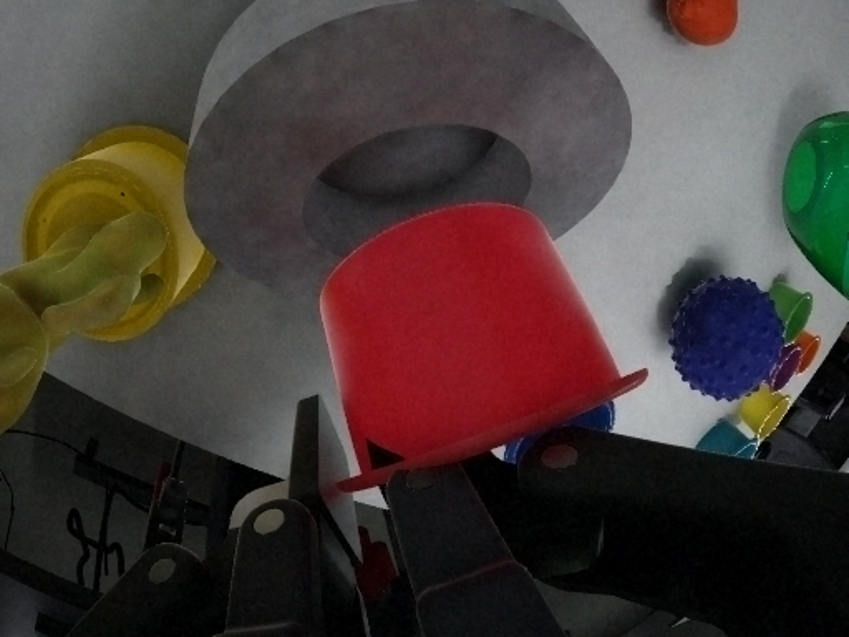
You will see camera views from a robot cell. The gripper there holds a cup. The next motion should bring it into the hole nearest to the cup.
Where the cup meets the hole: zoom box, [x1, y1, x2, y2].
[140, 30, 670, 560]
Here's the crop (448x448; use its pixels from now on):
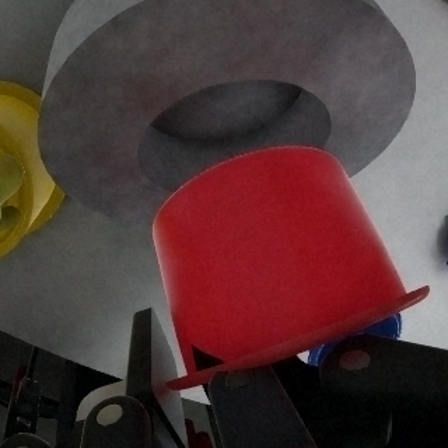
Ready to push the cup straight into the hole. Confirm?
Not yet. Tilt the cup's rear end 7 deg to the left, pivoting on its leading end. Then push it straight in.
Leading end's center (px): (248, 202)
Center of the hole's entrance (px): (236, 150)
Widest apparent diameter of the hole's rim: 197 px
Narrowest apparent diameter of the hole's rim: 111 px
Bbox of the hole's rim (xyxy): [138, 79, 330, 196]
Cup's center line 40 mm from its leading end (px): (298, 336)
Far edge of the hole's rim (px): (246, 192)
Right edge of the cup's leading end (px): (335, 173)
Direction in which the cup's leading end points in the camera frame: [-0.31, -0.89, 0.32]
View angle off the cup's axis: 65 deg
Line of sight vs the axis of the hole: 57 deg
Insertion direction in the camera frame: [-0.20, -0.93, 0.32]
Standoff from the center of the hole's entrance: 18.1 mm
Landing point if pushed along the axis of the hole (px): (236, 151)
